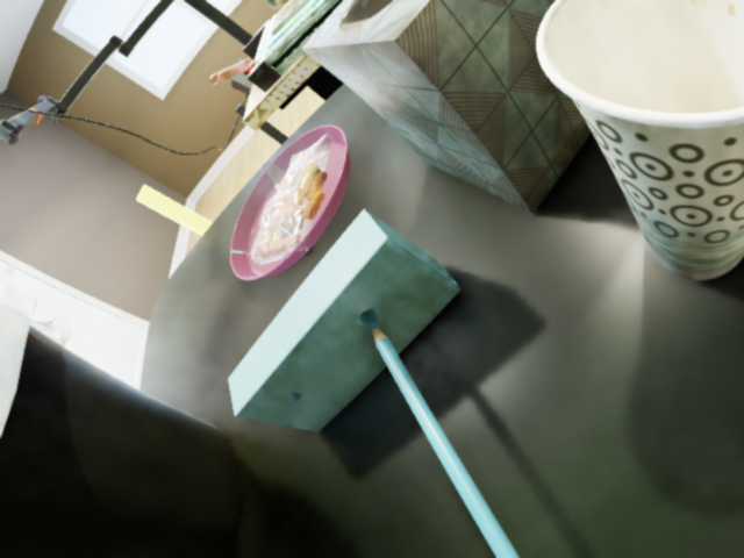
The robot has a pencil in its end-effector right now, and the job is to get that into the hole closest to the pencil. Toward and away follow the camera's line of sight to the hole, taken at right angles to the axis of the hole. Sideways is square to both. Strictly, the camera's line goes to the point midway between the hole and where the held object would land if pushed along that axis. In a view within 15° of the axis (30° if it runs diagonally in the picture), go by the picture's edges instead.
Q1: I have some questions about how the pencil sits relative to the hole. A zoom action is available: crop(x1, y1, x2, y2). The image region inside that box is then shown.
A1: crop(280, 270, 400, 390)
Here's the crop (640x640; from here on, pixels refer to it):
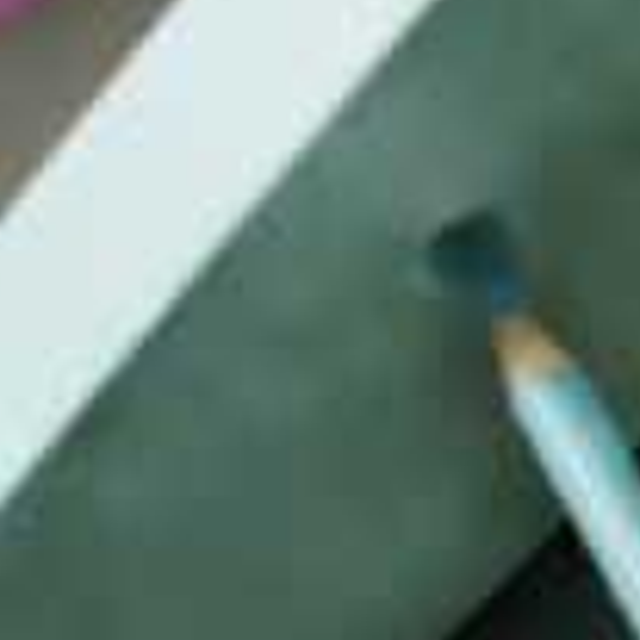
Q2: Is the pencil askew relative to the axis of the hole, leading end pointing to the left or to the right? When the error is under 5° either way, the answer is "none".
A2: none
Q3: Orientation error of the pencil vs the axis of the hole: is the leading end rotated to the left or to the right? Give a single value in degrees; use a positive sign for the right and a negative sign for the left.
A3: 0
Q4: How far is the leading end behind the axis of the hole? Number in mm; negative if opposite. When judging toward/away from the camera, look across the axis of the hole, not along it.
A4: 3
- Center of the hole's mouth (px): (471, 255)
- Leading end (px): (489, 289)
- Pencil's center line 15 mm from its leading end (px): (550, 395)
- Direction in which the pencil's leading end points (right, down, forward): [-0.37, -0.58, 0.73]
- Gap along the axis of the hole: 2 mm
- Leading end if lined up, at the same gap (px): (480, 272)
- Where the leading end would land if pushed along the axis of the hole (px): (480, 272)
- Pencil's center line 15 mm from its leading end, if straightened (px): (550, 395)
